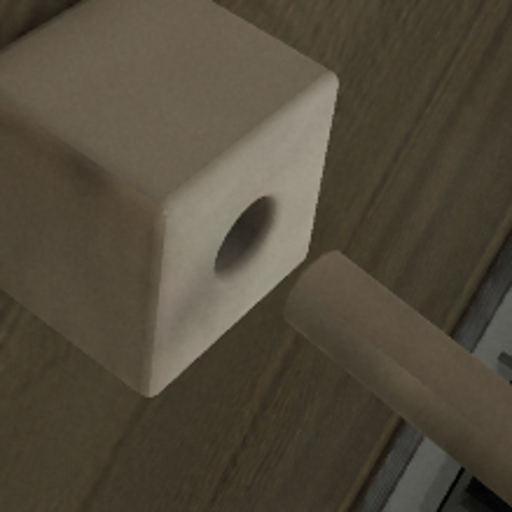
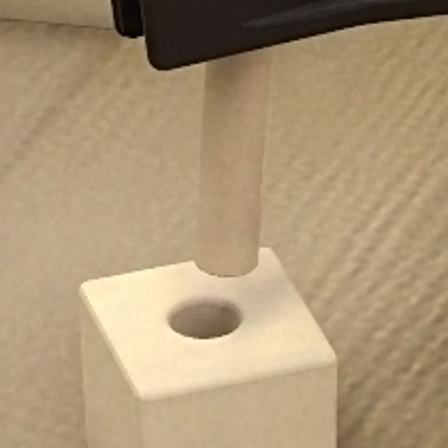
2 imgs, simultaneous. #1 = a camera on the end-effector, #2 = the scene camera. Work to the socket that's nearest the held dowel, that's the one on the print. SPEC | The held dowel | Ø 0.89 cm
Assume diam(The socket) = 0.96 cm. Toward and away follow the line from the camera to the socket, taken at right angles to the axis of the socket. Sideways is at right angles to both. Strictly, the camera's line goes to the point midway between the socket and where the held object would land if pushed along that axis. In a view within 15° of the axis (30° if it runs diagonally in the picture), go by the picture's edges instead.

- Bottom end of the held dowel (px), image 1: [310, 284]
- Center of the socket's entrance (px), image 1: [248, 239]
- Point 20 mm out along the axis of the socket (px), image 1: [401, 341]
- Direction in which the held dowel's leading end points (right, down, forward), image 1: [-0.73, -0.52, 0.44]
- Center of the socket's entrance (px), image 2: [204, 315]
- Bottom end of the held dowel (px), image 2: [225, 262]
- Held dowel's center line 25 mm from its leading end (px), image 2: [236, 98]
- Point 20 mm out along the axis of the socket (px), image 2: [201, 191]
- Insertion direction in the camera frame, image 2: [0.03, 0.83, 0.56]
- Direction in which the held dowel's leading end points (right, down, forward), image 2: [-0.05, 0.85, 0.52]
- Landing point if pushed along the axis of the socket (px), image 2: [226, 322]
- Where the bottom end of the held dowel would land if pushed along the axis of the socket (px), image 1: [236, 235]

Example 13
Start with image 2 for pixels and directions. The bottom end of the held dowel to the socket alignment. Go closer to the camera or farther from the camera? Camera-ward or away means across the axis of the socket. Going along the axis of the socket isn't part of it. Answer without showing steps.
Farther

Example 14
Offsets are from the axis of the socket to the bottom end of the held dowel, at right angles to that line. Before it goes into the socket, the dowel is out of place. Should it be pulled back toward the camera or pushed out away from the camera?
Pushed out

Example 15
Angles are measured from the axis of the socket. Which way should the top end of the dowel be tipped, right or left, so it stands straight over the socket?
It should be tipped left.

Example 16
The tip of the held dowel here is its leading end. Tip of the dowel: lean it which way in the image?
Right

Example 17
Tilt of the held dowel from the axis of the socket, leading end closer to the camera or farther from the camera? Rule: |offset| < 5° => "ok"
ok
